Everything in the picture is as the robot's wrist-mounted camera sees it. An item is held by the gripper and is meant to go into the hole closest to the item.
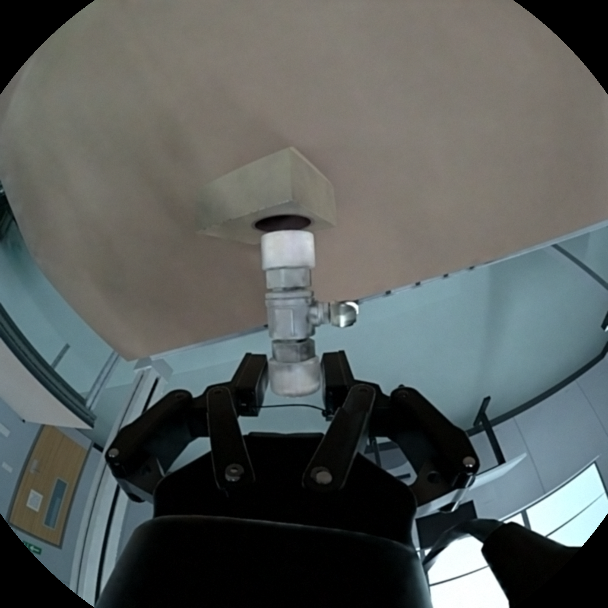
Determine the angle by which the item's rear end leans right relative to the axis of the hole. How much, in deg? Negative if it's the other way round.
-1

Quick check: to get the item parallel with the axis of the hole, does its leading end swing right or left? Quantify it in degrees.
Left, 1°

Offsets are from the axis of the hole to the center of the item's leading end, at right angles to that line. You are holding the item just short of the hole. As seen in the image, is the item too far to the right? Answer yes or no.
Yes

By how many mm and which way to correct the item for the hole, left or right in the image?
2.2 mm left

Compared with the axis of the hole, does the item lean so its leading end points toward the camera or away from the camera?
Toward

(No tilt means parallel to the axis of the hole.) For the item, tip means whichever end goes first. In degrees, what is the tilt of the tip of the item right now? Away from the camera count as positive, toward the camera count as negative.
-2°
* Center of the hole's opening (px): (282, 224)
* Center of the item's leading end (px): (287, 236)
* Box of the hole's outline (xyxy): [254, 214, 311, 231]
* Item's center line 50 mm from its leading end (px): (291, 314)
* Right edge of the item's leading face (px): (313, 235)
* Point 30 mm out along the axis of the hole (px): (285, 270)
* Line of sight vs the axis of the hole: 73°
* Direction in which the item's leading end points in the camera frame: [-0.05, -1.00, -0.05]
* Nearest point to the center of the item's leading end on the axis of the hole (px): (283, 235)
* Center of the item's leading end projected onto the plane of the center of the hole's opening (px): (286, 225)
